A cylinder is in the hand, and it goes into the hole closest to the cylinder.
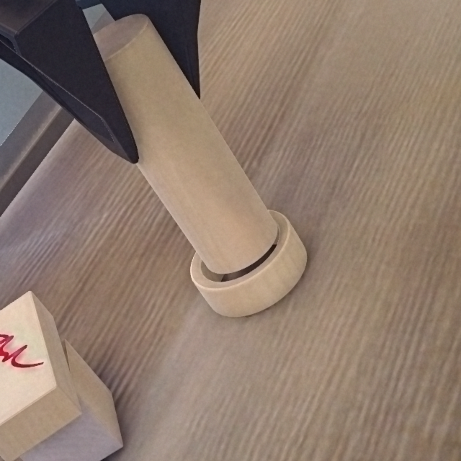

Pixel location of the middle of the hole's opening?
(238, 247)

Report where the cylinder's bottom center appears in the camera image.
(241, 244)

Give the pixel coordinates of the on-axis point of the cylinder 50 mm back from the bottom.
(172, 140)

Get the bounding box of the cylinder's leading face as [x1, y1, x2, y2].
[205, 216, 277, 274]

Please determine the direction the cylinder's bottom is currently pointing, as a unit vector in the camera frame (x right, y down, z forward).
[0.47, 0.72, 0.51]

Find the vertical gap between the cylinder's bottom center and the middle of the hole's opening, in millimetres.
1.8 mm

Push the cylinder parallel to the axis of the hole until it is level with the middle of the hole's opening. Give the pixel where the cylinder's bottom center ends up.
(243, 248)

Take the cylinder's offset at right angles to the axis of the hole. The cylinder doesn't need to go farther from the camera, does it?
Yes, it does.
